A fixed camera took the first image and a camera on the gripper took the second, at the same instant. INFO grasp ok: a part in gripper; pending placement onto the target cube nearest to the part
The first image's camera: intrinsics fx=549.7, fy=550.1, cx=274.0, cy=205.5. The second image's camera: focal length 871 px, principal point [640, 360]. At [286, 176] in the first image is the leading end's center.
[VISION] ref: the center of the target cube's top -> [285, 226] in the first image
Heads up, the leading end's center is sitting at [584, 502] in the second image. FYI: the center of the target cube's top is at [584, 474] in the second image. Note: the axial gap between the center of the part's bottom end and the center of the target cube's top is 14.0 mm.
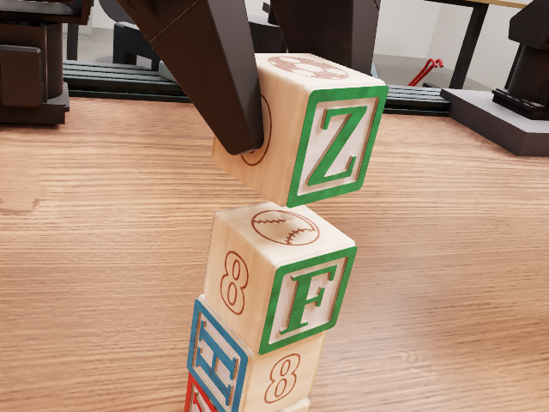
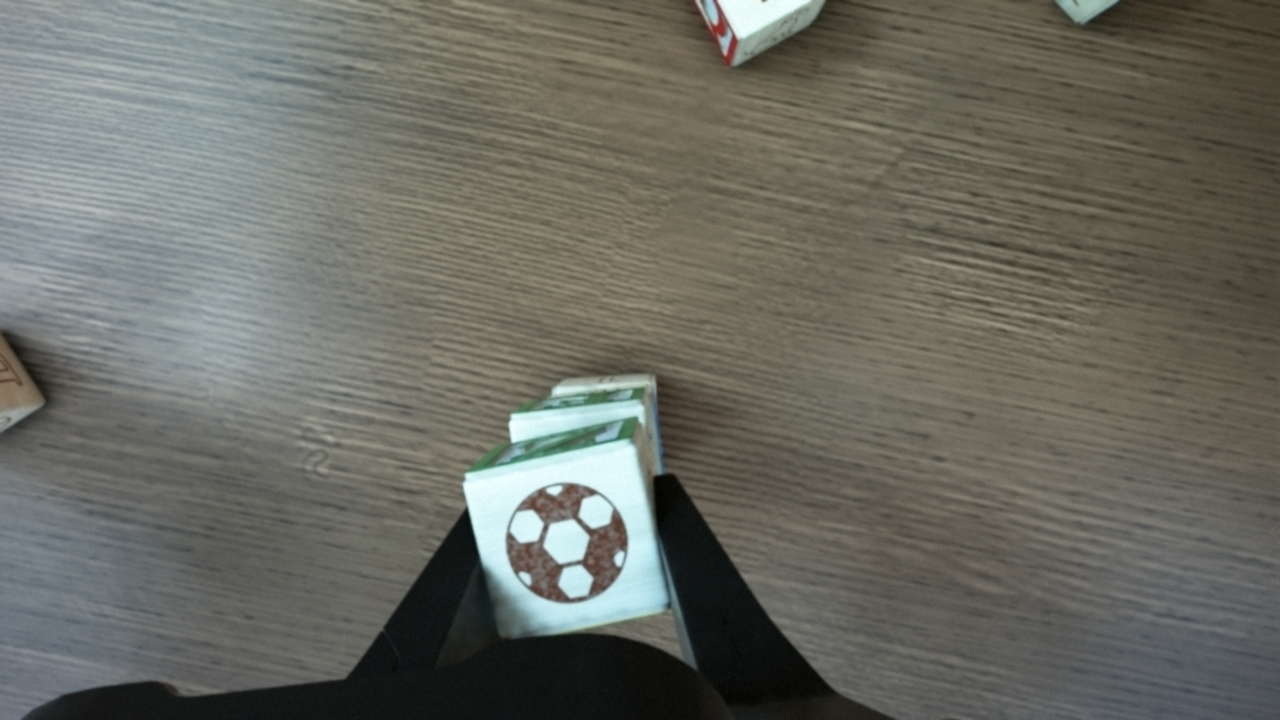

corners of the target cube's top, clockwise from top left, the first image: [212, 210], [293, 195], [360, 242], [275, 266]
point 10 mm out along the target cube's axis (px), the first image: [292, 194]
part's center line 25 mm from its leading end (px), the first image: [304, 85]
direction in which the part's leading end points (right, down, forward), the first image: [-0.18, 0.88, 0.44]
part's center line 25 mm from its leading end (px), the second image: [569, 535]
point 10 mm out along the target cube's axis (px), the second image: [580, 484]
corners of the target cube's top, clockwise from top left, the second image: [506, 414], [644, 397], [661, 535], [524, 550]
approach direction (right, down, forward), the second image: [0.02, -0.06, 1.00]
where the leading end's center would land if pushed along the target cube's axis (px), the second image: [589, 487]
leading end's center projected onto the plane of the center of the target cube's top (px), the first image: [277, 221]
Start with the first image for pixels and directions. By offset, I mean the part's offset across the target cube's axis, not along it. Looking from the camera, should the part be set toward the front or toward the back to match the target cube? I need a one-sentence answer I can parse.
It should be set toward the front.
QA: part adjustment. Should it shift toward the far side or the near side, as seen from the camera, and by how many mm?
Near side, 2 mm
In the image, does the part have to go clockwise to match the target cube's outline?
Yes.
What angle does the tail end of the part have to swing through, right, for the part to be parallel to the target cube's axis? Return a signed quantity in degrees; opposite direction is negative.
-0.8
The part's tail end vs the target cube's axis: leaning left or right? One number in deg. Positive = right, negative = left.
+0.8
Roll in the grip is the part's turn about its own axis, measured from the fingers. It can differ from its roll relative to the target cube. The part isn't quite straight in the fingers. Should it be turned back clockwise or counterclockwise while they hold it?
It should be turned back clockwise, 5.2 degrees.
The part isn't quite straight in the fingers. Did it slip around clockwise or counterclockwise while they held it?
It slipped around counterclockwise, 5.2 degrees.
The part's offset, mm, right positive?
-3 mm
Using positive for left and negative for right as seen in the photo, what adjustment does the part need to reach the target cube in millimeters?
-3 mm
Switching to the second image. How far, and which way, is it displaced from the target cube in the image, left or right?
1 mm right
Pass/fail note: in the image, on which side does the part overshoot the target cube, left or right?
Right
